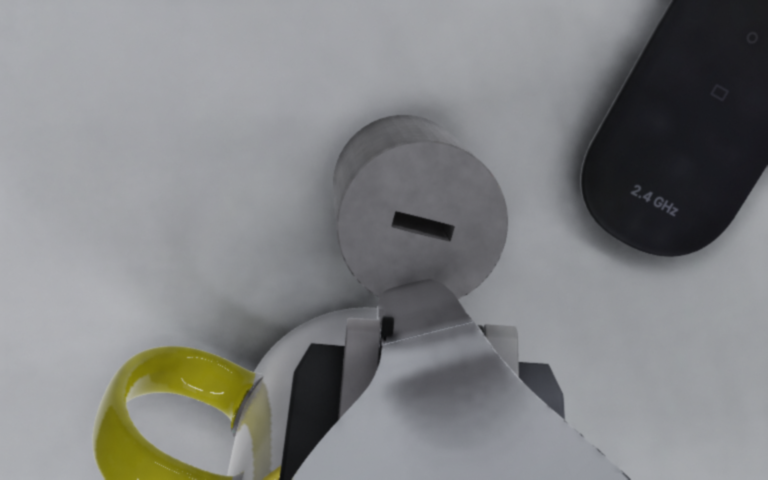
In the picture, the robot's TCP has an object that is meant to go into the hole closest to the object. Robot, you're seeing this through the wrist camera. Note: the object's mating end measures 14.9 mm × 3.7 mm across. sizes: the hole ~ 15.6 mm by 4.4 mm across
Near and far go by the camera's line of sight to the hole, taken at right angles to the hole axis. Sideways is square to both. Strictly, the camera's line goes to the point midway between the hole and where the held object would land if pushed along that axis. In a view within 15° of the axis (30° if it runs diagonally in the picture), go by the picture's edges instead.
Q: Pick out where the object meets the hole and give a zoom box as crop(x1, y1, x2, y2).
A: crop(300, 150, 570, 420)
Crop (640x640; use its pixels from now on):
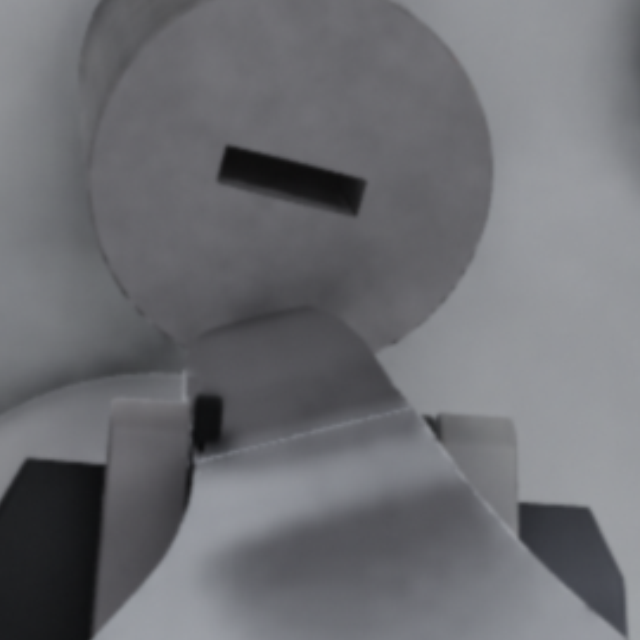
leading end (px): (258, 332)
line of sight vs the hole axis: 15°
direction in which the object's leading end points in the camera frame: [0.01, -0.01, 1.00]
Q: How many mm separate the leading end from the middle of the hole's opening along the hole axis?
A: Unclear when looking along the axis: probably 0 to 17 mm. A look from the side would help.
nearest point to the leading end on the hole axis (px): (293, 184)
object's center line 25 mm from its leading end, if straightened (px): (283, 408)
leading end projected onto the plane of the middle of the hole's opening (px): (257, 328)
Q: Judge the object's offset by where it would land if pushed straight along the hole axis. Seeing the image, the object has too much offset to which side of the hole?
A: The left
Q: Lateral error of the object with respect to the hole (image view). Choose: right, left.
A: Left
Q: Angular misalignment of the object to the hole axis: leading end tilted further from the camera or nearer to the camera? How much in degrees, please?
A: 14° further
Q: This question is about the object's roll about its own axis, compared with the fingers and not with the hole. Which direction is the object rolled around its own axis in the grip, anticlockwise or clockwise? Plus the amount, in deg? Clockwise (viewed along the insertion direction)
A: 19° anticlockwise
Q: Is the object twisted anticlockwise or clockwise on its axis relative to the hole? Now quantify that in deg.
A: 29° anticlockwise
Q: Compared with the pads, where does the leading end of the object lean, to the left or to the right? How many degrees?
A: 0°
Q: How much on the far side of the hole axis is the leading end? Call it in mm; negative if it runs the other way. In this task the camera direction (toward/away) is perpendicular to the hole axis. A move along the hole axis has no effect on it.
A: 13.8
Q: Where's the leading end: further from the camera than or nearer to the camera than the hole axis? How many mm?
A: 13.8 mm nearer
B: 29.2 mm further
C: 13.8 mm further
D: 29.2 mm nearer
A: C
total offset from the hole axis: 16.6 mm
